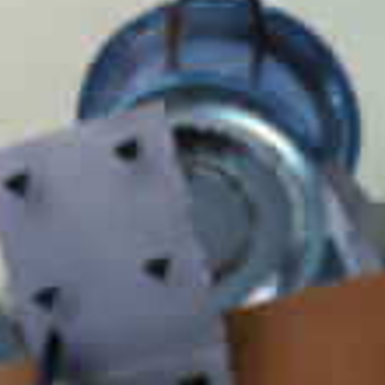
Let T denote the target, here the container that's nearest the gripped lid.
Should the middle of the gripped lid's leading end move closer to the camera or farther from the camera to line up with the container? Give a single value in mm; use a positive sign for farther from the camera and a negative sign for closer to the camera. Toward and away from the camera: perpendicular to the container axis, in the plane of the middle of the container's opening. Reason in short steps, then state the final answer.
Leading end at (184, 222), container at (199, 197)
Gap along the axis ≈ 7.8 mm
Pushed straight in, it lands at (188, 209)
Its miss has a component of 14.2 px farther from the camera
Scale that way ≈ 3.25 px/mm
Offset = 14.2 / 3.25 = 4.4 mm
Answer: -4.4

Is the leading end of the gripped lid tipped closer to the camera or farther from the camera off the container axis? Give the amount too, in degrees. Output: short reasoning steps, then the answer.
Leading end at (184, 222)
10 mm back along its center line: (184, 240)
If it were straight, that would be at (179, 241)
The difference has a component of 2.1 px closer to the camera
At about 3.41 px/mm, that's 2.1 / 3.41 = 0.6 mm
Its back end leans asin(0.6 / 10) = 3° that way, so its leading end points farther from the camera
Answer: 3° farther

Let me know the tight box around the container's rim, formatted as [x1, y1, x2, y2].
[84, 82, 319, 297]

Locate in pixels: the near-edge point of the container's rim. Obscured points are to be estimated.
(230, 87)

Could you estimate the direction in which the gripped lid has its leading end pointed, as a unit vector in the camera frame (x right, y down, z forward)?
[-0.07, -0.49, 0.87]

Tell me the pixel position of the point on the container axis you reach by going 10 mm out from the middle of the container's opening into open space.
(194, 214)
